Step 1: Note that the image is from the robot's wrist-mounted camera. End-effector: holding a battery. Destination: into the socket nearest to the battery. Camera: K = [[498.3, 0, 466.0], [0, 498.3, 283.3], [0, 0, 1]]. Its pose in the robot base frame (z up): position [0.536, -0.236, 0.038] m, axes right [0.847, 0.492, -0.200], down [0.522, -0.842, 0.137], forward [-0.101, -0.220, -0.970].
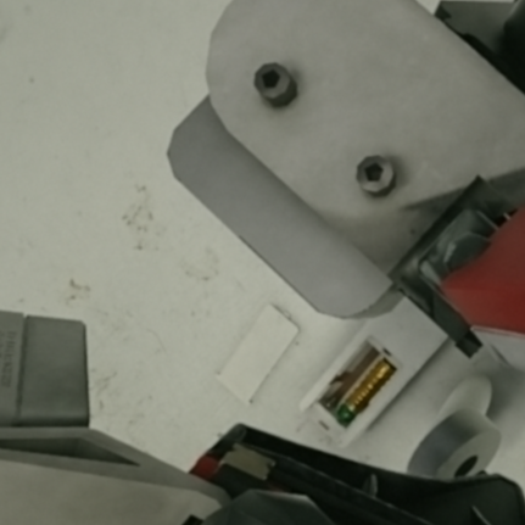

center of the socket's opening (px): (465, 467)
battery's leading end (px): (474, 476)
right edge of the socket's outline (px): (477, 456)
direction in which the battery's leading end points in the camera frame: [-0.66, -0.52, 0.54]
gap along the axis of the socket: 8 mm
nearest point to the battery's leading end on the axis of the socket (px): (478, 481)
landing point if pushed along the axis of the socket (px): (461, 461)
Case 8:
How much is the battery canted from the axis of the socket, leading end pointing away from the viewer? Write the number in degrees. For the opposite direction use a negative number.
-1
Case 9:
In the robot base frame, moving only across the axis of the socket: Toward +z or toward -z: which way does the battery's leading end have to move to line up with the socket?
-z
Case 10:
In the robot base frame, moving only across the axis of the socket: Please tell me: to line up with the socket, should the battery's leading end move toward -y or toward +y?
-y
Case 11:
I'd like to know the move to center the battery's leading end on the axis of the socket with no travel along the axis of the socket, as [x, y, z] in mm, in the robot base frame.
[3.6, -5.0, -6.6]
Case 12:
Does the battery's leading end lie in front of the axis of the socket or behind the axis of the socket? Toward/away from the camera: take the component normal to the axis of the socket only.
in front
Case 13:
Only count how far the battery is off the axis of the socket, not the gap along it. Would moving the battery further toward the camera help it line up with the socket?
No
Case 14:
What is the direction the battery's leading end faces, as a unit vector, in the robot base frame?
[-0.89, 0.00, -0.47]
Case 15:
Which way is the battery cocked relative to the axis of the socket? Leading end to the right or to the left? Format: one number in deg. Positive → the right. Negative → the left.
-1
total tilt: 1 degree
